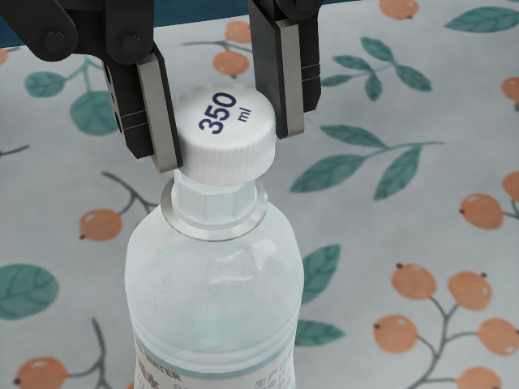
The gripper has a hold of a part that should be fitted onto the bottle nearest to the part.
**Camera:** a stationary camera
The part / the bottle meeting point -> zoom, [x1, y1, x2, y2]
[120, 70, 320, 270]
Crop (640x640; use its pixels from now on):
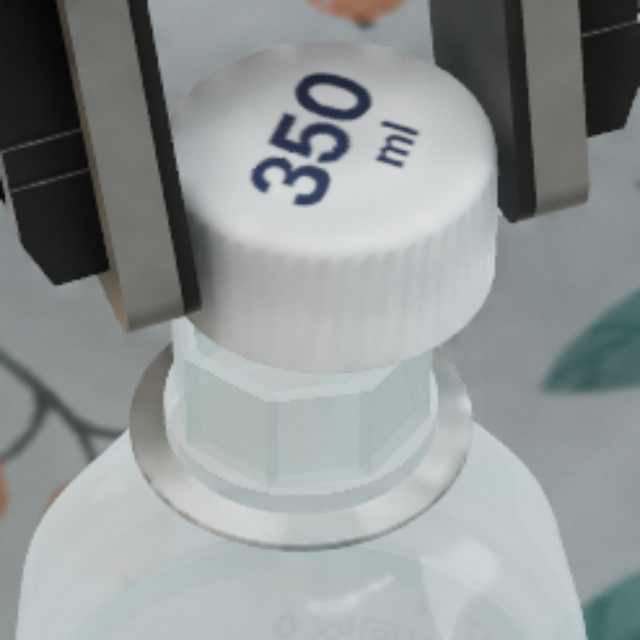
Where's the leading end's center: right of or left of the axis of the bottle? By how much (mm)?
Right, 2.8 mm
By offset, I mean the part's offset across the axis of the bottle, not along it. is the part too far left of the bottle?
no
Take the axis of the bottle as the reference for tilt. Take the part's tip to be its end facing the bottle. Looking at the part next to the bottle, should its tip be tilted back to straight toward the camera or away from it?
Its tip should be tilted back away from the camera.
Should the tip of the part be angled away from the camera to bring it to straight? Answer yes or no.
yes
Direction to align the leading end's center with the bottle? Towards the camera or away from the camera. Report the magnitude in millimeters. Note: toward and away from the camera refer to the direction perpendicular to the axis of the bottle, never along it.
Away, 0.5 mm
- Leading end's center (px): (330, 262)
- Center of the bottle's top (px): (300, 308)
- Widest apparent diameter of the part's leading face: 329 px
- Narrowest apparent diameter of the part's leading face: 218 px
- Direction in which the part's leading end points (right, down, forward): [-0.01, 0.72, 0.69]
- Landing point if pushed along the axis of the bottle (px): (330, 312)
